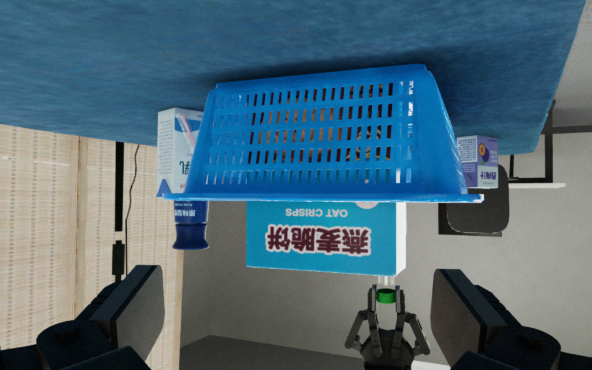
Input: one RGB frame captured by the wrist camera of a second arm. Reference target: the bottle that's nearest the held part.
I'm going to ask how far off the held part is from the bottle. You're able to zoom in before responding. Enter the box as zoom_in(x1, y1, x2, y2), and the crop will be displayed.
zoom_in(330, 240, 430, 340)
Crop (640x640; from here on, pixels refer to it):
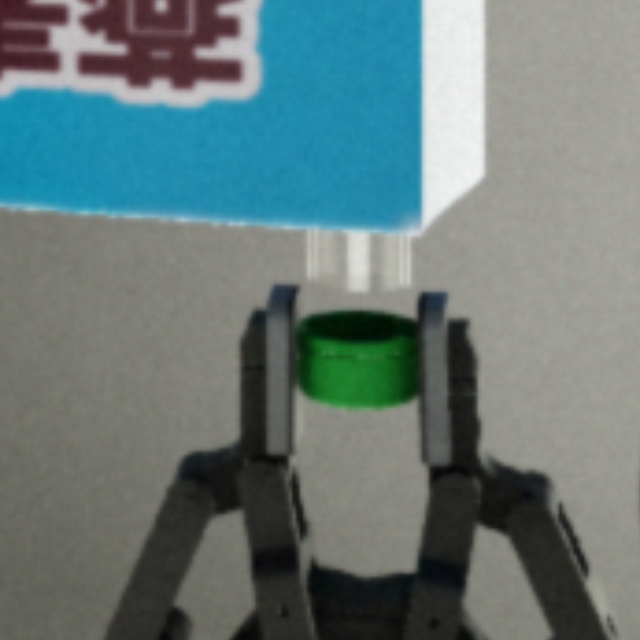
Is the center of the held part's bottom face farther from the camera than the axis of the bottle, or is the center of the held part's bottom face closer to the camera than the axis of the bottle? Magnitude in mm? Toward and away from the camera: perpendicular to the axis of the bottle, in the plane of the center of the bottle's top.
Can't tell exactly from this view: probably between 13.0 mm closer and 8.0 mm farther. I'd look again from closer, or from another side.
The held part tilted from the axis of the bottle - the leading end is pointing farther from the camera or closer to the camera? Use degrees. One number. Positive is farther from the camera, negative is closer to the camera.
-4
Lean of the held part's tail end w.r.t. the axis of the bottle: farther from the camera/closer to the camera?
Farther
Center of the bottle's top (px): (358, 282)
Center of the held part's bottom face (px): (358, 326)
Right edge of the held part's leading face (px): (422, 327)
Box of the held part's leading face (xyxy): [296, 310, 421, 343]
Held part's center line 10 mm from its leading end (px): (359, 366)
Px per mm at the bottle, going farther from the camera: 0.7
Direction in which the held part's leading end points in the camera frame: [-0.03, -1.00, -0.04]
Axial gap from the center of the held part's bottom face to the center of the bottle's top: 11.1 mm
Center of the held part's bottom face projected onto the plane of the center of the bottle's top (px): (358, 281)
